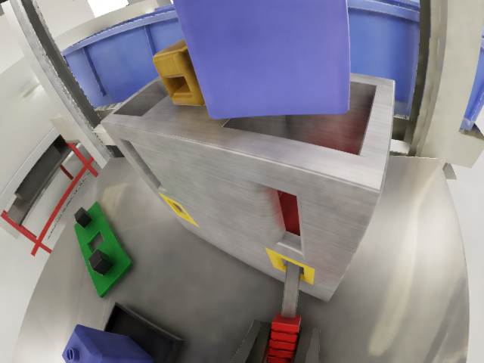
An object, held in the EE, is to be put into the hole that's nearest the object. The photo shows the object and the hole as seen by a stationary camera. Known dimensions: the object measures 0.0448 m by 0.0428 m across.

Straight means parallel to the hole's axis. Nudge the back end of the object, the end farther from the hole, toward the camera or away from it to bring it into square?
Toward the camera

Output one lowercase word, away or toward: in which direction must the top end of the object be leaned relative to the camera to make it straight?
toward

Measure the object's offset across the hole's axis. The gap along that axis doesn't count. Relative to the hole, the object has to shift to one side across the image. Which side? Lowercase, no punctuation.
right

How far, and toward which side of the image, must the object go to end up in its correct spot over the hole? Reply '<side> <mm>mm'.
right 9.0mm

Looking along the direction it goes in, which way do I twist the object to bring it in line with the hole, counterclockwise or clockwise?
Twist it 21° clockwise.

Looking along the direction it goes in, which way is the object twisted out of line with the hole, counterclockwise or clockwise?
It's twisted 21° counterclockwise out of line.

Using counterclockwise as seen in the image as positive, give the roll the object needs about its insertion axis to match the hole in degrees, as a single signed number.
-21

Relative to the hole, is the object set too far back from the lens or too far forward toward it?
Too far back from the lens, 3.5 mm.

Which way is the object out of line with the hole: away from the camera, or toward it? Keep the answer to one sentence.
It is out of line away from the camera.

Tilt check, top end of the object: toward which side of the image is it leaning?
Right

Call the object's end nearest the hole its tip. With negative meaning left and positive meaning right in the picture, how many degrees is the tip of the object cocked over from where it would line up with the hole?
-3°
